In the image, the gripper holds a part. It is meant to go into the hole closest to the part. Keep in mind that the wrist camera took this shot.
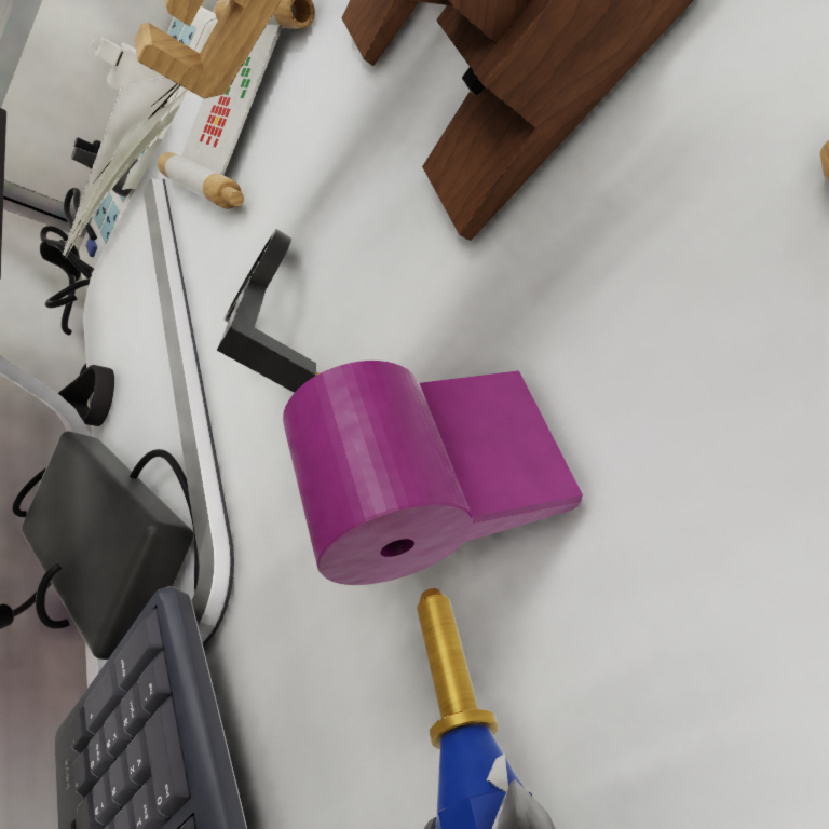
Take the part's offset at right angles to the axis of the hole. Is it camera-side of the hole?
No.

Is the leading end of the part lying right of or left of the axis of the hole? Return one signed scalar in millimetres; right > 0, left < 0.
4.2

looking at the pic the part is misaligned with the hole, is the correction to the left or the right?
to the left

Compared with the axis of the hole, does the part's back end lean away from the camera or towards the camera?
Towards

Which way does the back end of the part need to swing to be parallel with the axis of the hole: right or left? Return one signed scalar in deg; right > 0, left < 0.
4

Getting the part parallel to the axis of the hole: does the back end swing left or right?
Right
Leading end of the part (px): [430, 592]
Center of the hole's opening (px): [397, 548]
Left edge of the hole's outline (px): [380, 553]
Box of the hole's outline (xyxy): [380, 538, 414, 556]
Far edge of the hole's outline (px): [399, 554]
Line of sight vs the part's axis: 61 deg
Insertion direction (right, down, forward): [-0.29, -0.78, 0.55]
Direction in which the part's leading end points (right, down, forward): [-0.20, -0.70, 0.69]
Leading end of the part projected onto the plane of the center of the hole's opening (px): [414, 545]
